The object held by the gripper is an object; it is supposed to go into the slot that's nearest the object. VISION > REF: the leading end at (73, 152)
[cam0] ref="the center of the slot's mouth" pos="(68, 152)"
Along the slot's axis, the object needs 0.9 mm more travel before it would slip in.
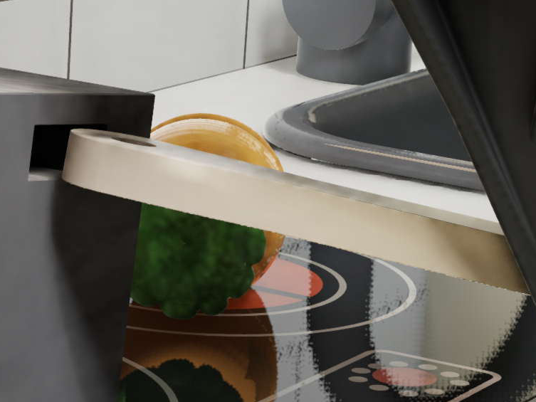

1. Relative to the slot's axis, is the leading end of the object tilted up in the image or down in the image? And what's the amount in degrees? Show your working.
Leading end at (73, 152)
50 mm back along its center line: (355, 221)
If it were straight, that would be at (345, 202)
The difference has a component of 16.6 px down in the image
At about 6.45 px/mm, that's 16.6 / 6.45 = 2.6 mm
Its tail end leans asin(2.6 / 50) = 3° that way, so its leading end points up in the image
=> Up, 3°

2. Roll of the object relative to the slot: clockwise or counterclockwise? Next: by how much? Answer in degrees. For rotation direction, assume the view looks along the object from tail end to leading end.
Clockwise, 1°

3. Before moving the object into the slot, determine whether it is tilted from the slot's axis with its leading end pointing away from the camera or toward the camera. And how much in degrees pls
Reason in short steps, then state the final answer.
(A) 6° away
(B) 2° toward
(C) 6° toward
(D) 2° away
Leading end at (73, 152)
50 mm back along its center line: (355, 221)
If it were straight, that would be at (345, 202)
The difference has a component of 14.9 px away from the camera
At about 2.85 px/mm, that's 14.9 / 2.85 = 5.2 mm
Its tail end leans asin(5.2 / 50) = 6° that way, so its leading end points toward the camera
=> C
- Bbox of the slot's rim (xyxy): [27, 123, 107, 181]
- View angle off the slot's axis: 58°
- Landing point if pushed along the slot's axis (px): (68, 151)
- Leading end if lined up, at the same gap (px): (73, 152)
